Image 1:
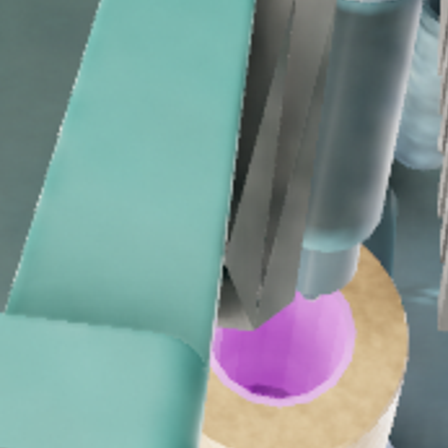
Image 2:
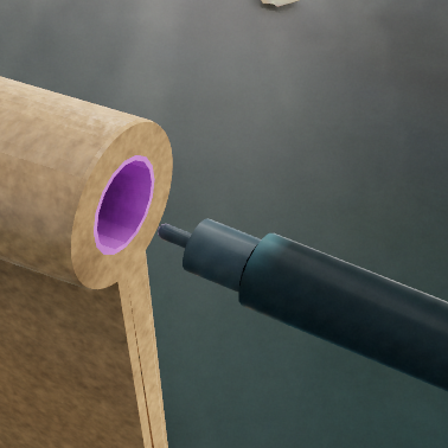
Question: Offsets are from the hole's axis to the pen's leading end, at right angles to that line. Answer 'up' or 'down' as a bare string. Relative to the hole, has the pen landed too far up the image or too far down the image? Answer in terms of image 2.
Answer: down
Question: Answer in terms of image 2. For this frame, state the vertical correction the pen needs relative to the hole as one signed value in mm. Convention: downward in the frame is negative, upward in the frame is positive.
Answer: +1.5 mm
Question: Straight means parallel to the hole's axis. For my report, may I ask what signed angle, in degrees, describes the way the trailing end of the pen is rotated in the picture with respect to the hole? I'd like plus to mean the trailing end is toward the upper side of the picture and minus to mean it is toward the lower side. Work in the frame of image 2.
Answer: -4°
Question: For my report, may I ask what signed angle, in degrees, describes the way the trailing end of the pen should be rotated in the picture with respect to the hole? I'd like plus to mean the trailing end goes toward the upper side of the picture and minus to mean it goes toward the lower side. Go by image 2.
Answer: +4°
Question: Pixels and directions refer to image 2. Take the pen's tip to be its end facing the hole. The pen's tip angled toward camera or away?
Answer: toward
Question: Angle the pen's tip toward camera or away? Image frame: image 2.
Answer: away
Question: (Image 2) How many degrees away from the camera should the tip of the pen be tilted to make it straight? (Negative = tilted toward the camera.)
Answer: 3°
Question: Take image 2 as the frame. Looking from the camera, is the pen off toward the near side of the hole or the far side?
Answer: Near side
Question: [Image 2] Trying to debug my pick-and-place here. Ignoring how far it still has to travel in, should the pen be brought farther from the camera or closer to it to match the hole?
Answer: Farther
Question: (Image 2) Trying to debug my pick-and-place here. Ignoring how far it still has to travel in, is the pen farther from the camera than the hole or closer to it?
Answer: Closer
